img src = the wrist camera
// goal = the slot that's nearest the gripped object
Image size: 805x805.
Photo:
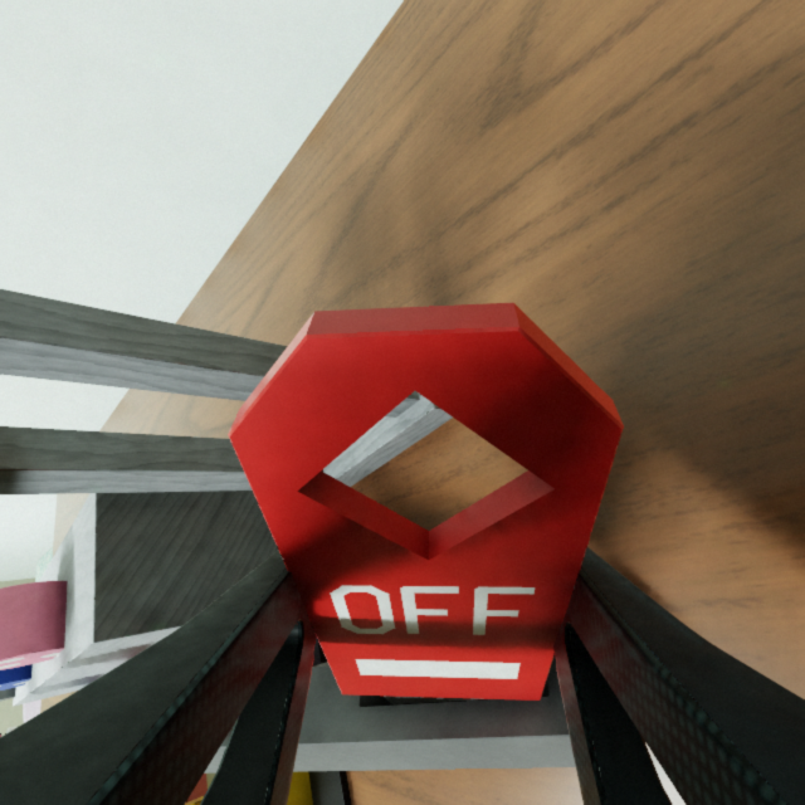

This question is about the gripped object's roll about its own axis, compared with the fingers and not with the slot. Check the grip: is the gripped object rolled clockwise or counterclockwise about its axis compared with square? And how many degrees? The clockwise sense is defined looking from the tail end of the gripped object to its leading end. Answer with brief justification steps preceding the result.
Across its leading end, its midline runs from (343,682) to (539,688)
Square in the fingers, that would run from (343,684) to (538,686)
So it's rolled about 1° clockwise
So: 1° clockwise

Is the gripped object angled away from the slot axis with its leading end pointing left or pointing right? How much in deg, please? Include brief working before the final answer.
Leading end at (439,685)
50 mm back along its center line: (430,566)
If it were straight, that would be at (346,570)
The difference has a component of 81.5 px right
At about 5.91 px/mm, that's 81.5 / 5.91 = 13.8 mm
Its tail end leans asin(13.8 / 50) = 16° that way, so its leading end points left
So: 16° left

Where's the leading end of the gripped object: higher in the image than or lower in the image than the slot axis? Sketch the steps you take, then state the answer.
Leading end at (439,685), slot at (448,685)
Gap along the axis ≈ 6.8 mm
Pushed straight in, it lands at (448,696)
Its miss has a component of 10.6 px down in the image
Scale that way ≈ 4.67 px/mm
Offset = 10.6 / 4.67 = 2.3 mm
So: Lower

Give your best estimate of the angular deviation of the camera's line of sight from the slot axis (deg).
25

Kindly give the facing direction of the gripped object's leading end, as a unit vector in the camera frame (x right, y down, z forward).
[0.08, 0.76, 0.65]

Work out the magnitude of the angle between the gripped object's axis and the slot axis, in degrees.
16
